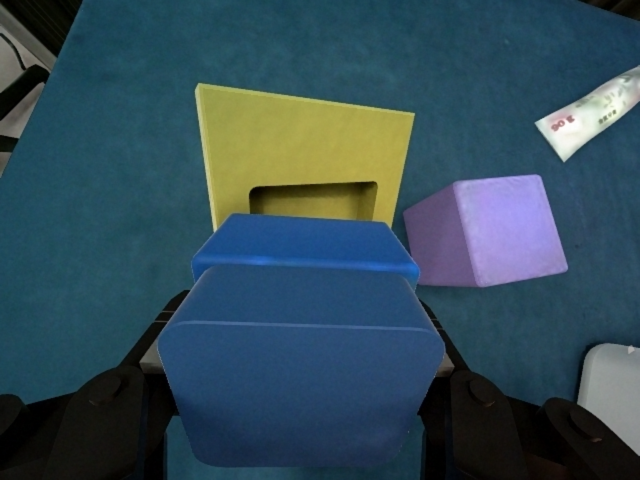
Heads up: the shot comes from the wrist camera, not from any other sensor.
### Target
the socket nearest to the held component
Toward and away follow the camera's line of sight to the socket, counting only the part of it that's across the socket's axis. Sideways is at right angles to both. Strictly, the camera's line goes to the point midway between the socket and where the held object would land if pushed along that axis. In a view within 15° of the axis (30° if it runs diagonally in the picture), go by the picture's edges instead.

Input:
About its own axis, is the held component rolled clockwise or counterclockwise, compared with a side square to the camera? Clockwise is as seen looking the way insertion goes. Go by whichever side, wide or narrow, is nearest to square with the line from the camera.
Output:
clockwise
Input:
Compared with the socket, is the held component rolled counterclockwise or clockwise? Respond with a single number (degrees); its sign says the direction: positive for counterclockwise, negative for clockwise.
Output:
0
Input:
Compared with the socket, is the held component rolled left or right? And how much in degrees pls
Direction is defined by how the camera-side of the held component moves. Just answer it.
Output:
0 degrees
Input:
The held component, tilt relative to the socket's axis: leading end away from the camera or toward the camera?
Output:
away
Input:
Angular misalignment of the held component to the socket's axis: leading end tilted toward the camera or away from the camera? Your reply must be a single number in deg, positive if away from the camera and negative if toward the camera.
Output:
15
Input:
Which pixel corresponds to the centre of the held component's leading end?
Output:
(306, 283)
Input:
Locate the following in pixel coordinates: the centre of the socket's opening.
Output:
(318, 248)
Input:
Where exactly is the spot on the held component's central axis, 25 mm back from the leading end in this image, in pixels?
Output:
(304, 326)
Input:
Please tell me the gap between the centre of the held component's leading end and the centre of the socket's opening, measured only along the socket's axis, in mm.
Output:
14.9
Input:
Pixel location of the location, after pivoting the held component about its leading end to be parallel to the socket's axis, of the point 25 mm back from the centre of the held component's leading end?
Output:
(335, 320)
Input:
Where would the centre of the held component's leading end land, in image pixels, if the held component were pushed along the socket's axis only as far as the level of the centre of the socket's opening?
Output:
(293, 267)
